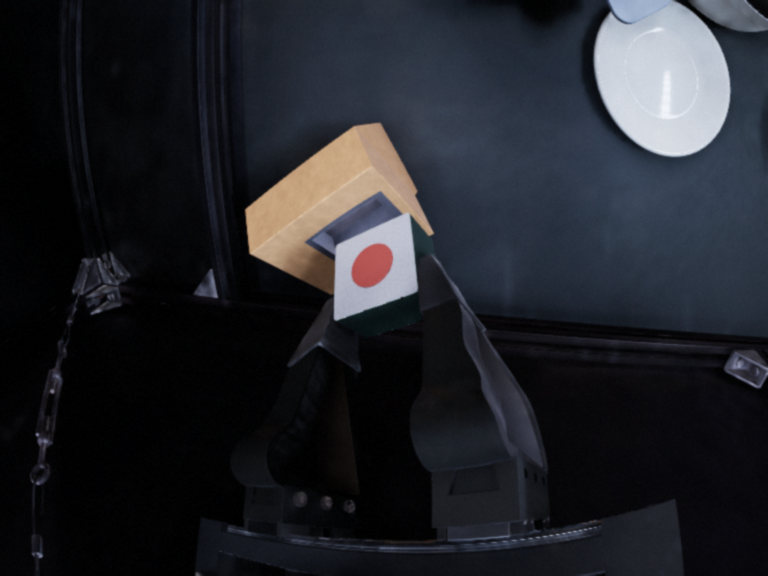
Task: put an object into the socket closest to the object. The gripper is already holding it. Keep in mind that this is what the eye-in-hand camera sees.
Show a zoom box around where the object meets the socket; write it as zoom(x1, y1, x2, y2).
zoom(280, 100, 510, 330)
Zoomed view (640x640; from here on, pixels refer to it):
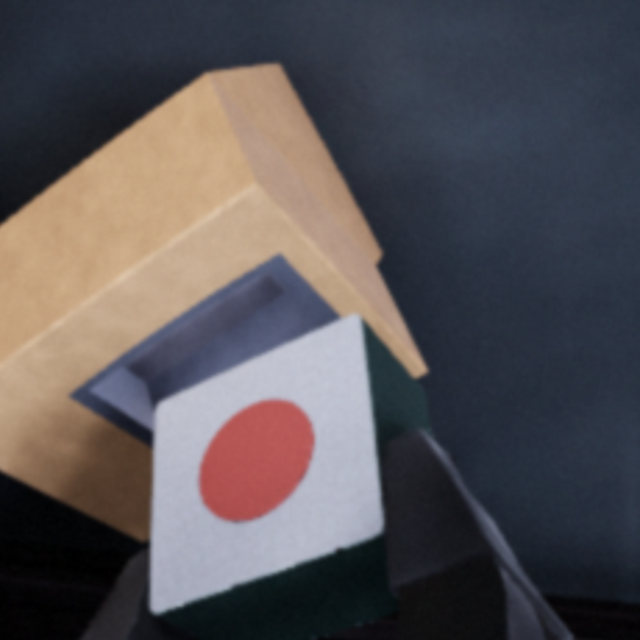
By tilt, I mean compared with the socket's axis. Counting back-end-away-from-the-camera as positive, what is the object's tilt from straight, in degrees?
-4 degrees
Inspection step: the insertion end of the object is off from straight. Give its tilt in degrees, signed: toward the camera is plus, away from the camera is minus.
-4°
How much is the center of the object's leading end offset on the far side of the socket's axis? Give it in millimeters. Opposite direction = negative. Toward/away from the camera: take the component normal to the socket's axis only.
-9.3
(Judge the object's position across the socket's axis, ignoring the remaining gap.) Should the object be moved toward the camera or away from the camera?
away from the camera
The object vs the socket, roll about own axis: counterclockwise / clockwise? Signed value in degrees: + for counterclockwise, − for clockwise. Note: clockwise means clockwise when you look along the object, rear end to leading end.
2
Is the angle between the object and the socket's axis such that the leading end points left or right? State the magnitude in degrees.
14° right
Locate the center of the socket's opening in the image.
(210, 358)
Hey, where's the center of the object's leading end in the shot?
(289, 393)
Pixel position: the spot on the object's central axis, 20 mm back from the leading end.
(296, 505)
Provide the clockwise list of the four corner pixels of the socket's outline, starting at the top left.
(86, 388), (266, 268), (330, 331), (162, 437)
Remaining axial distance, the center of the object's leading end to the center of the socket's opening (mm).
19.0 mm
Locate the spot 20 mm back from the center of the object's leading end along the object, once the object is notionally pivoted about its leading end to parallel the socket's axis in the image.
(331, 501)
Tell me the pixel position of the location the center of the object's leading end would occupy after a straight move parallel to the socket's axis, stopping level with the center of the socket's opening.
(254, 304)
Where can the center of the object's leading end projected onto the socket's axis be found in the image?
(240, 447)
